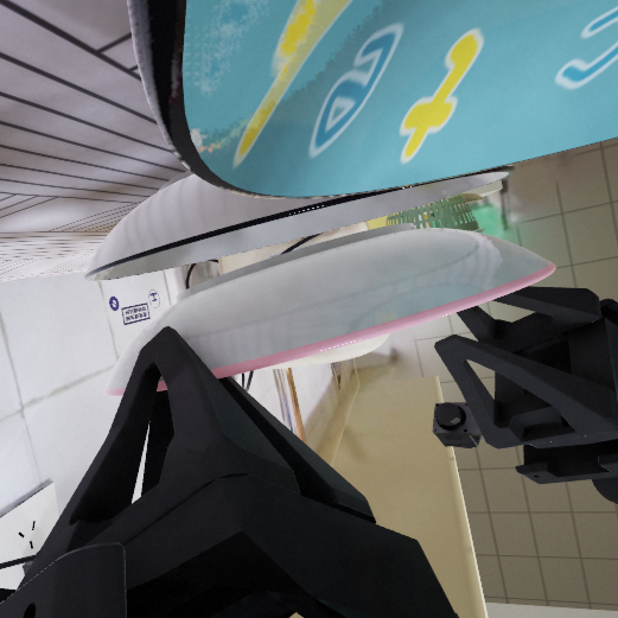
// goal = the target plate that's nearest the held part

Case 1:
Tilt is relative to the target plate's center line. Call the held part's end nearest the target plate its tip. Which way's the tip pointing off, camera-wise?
Away from the camera.

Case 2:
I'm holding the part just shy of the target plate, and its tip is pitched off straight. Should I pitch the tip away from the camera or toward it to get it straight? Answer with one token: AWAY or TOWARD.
TOWARD

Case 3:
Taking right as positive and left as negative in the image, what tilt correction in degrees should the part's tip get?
4°

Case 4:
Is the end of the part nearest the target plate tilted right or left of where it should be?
left

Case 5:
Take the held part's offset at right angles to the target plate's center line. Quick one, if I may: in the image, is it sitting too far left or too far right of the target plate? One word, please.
left
